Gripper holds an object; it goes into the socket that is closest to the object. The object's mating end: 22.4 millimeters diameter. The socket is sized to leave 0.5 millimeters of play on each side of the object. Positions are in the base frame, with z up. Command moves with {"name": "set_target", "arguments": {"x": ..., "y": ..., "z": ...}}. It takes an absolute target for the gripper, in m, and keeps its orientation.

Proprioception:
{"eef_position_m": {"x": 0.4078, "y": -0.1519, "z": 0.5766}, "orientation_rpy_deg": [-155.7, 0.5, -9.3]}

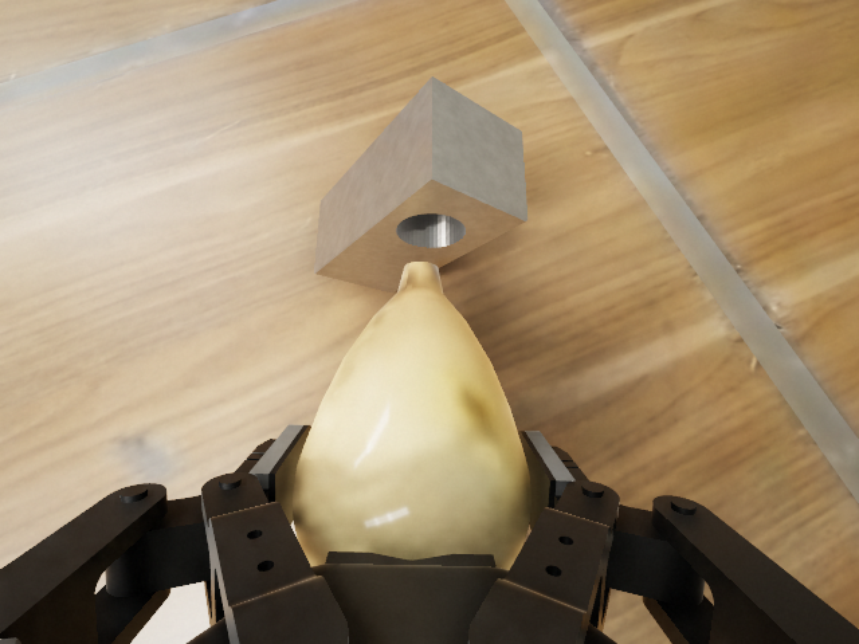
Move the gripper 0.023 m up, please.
{"name": "set_target", "arguments": {"x": 0.4078, "y": -0.1519, "z": 0.5996}}

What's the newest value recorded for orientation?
[-155.7, 0.5, -9.3]
